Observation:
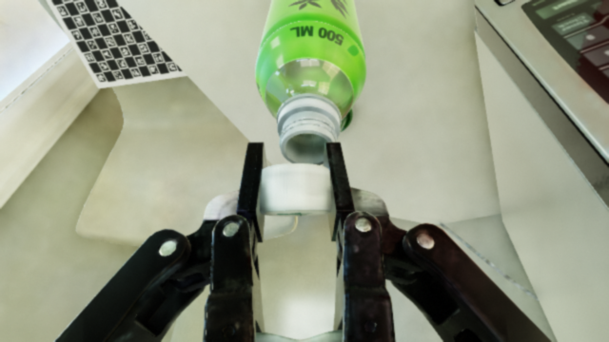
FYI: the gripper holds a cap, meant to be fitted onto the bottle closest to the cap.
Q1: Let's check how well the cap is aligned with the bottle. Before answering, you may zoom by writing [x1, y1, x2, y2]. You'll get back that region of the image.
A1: [180, 80, 350, 250]
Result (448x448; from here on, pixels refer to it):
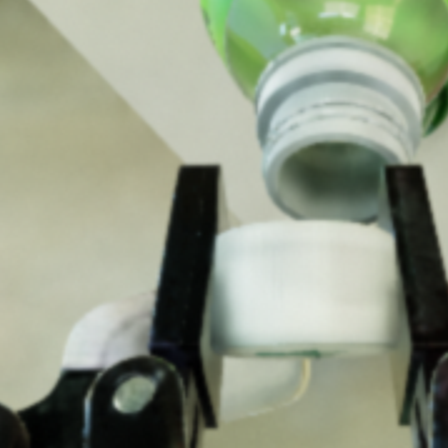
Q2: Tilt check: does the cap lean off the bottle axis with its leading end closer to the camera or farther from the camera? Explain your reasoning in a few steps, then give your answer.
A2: If it were straight, the cap would be seen about 52° from end-on
It's seen about 77° from end-on
Its back end leans 77 - 52 = 25° farther from the camera, so its leading end points closer to the camera
Answer: closer
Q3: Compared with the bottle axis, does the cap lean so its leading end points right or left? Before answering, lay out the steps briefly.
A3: Leading end at (304, 242)
10 mm back along its center line: (305, 305)
If it were straight, that would be at (300, 295)
The difference has a component of 4.6 px right
At about 6.6 px/mm, that's 4.6 / 6.6 = 0.7 mm
Its back end leans asin(0.7 / 10) = 4° that way, so its leading end points left
Answer: left
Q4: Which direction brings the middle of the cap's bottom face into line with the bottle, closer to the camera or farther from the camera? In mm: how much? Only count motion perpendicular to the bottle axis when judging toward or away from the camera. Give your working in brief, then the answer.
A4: Leading end at (304, 242), bottle at (336, 185)
Gap along the axis ≈ 15.9 mm
Pushed straight on, it lands at (309, 169)
Its miss has a component of 14.7 px closer to the camera
Scale that way ≈ 3.97 px/mm
Offset = 14.7 / 3.97 = 3.7 mm
Answer: 3.7 mm farther
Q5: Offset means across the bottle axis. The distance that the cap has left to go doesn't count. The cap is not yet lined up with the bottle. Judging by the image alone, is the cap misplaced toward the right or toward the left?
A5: Toward the left
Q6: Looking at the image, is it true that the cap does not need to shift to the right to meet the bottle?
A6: No
